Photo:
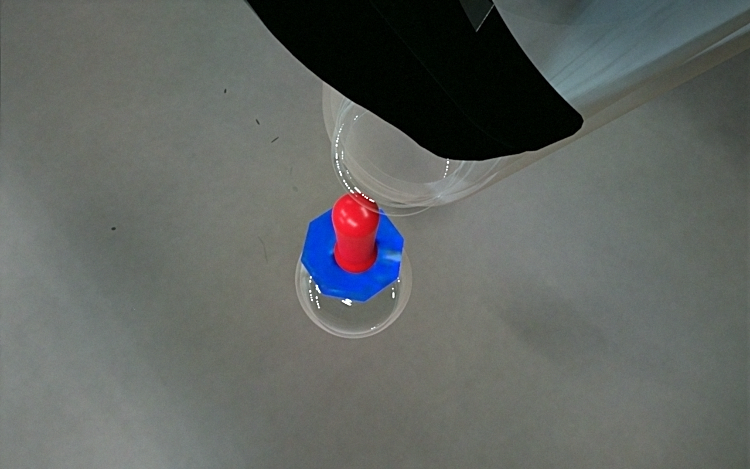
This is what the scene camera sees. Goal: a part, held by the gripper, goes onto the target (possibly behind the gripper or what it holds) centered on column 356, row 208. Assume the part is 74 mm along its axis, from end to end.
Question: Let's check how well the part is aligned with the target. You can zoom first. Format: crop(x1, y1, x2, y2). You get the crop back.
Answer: crop(290, 20, 510, 240)
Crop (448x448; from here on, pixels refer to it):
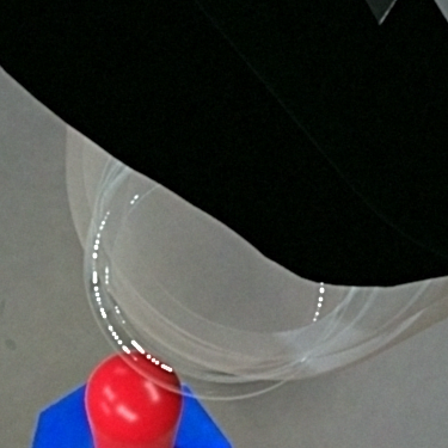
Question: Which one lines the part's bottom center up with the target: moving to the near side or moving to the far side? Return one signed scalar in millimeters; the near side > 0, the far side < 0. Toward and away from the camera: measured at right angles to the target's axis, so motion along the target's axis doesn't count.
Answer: 0.8
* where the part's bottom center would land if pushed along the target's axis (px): (192, 383)
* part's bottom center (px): (213, 274)
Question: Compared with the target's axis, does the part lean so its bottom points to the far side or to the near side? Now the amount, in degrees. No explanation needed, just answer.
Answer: 10° to the far side
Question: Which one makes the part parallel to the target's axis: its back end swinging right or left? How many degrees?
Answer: 7° left
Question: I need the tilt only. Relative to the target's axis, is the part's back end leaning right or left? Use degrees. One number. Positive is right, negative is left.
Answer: 7
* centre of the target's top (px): (134, 384)
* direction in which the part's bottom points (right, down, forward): [-0.15, 0.11, 0.98]
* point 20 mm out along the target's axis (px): (134, 309)
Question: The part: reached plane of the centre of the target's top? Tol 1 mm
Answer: no
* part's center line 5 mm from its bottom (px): (225, 254)
